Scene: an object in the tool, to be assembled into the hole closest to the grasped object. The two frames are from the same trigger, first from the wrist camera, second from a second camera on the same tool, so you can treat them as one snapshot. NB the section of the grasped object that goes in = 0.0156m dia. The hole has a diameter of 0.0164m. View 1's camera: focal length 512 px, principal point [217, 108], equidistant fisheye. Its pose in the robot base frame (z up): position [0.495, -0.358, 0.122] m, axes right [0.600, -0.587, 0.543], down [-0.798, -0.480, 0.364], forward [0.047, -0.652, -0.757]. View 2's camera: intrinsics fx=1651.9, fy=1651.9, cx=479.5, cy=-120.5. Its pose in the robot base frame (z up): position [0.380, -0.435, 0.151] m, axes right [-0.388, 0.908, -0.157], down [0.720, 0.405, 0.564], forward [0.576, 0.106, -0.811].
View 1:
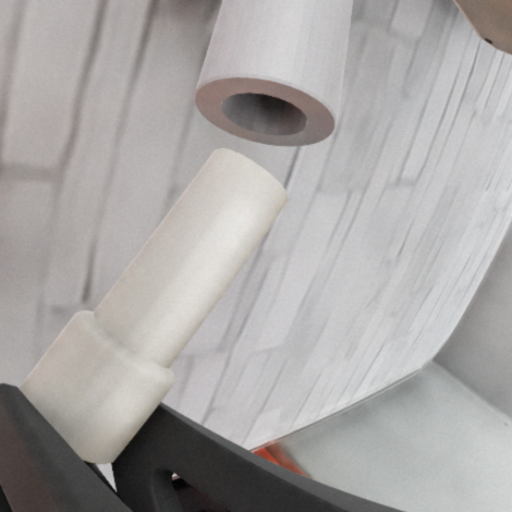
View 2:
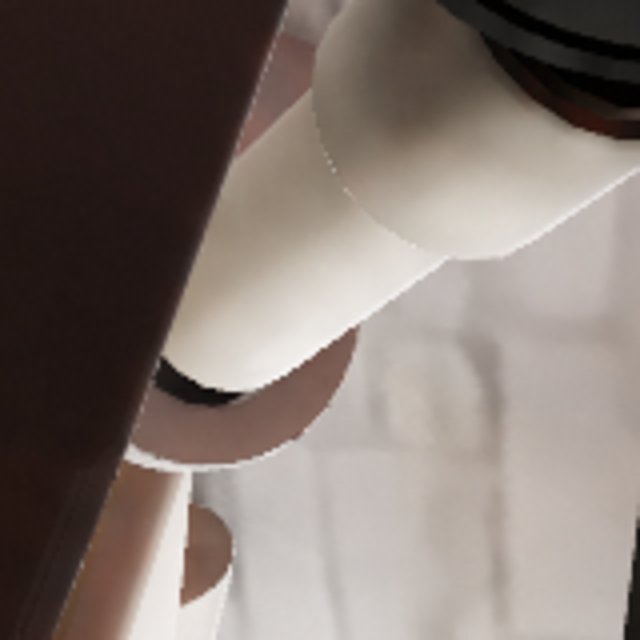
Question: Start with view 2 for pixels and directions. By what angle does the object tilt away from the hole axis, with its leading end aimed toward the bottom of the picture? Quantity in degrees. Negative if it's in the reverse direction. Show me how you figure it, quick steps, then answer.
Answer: Leading end at [226, 299]
50 mm back along its center line: [541, 36]
If it were straight, that would be at [326, 213]
The difference has a component of 199.6 px toward the top of the picture
At about 16.55 px/mm, that's 199.6 / 16.55 = 12.1 mm
Its rear end leans asin(12.1 / 50) = 14° that way, so its leading end points toward the bottom of the picture
So: 14

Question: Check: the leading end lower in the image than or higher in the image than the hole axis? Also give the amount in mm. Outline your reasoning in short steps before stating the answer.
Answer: Leading end at [226, 299], hole at [215, 310]
Gap along the axis ≈ 11.7 mm
Pushed straight in, it lands at [211, 311]
Its miss has a component of 0.7 px toward the bottom of the picture
Scale that way ≈ 11.37 px/mm
Offset = 0.7 / 11.37 = 0.1 mm
So: 0.1 mm lower

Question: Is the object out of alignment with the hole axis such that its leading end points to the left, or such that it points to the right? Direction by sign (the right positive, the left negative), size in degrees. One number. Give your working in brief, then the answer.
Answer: Leading end at [226, 299]
50 mm back along its center line: [541, 36]
If it were straight, that would be at [326, 213]
The difference has a component of 227.3 px to the right
At about 16.29 px/mm, that's 227.3 / 16.29 = 14.0 mm
Its rear end leans asin(14.0 / 50) = 16° that way, so its leading end points to the left
So: -16
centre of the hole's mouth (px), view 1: [264, 115]
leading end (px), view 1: [252, 174]
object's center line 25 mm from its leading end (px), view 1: [168, 290]
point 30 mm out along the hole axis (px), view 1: [226, 274]
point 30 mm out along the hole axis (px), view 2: [258, 274]
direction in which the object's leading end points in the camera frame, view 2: [-0.50, 0.51, 0.70]
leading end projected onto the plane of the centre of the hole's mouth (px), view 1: [265, 116]

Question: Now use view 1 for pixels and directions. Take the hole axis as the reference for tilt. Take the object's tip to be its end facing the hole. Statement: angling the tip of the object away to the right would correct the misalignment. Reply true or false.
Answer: false

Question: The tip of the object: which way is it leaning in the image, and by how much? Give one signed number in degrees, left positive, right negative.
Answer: -21°
